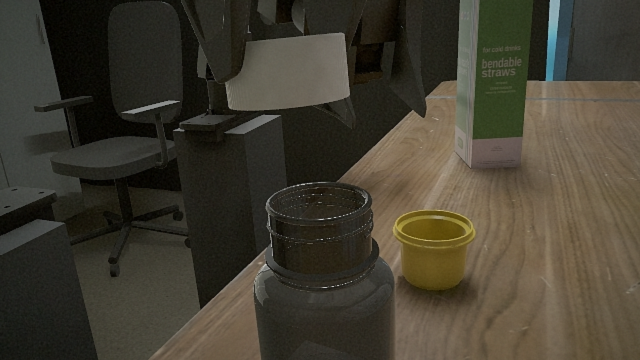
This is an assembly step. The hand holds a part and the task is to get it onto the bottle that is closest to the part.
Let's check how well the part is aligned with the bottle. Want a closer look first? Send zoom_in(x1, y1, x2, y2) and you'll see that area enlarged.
zoom_in(150, 0, 410, 260)
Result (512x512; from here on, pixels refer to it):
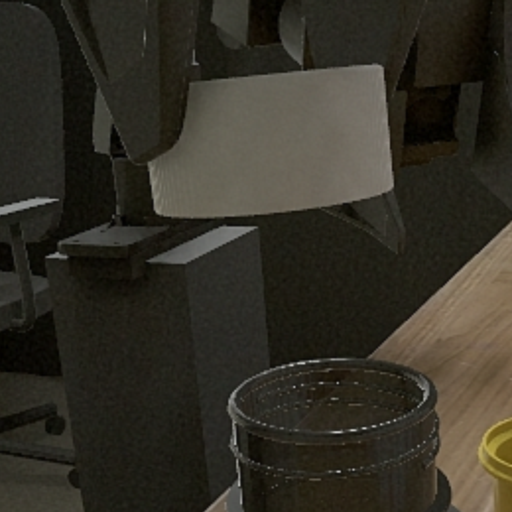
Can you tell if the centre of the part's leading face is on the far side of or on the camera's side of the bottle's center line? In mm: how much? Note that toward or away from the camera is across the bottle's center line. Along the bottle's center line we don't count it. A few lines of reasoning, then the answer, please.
Bottom at x=274, y=198, bottle at x=332, y=391
Gap along the axis ≈ 29.4 mm
Pushed straight on, it lands at x=288, y=374
Its miss has a component of 20.5 px away from the camera
Scale that way ≈ 2.18 px/mm
Offset = 20.5 / 2.18 = 9.4 mm
So: 9.4 mm to the far side
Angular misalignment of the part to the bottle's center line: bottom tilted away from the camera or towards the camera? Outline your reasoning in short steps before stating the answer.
If it were straight, the part would be seen about 80° from end-on
It's seen about 84° from end-on
Its back end leans 84 - 80 = 4° away from the camera, so its bottom points towards the camera
So: towards
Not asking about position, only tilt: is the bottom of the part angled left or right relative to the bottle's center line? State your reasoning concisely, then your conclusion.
Bottom at x=274, y=198
10 mm back along its center line: x=267, y=133
If it were straight, that would be at x=269, y=133
The difference has a component of 2.5 px left
At about 6.51 px/mm, that's 2.5 / 6.51 = 0.4 mm
Its back end leans asin(0.4 / 10) = 2° that way, so its bottom points right
So: right
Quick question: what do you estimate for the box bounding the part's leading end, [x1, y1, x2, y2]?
[156, 181, 392, 217]
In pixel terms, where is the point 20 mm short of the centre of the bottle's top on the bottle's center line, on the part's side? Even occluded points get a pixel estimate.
x=324, y=268
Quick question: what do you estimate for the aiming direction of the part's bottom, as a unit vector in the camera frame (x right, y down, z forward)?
[0.10, 0.96, 0.27]
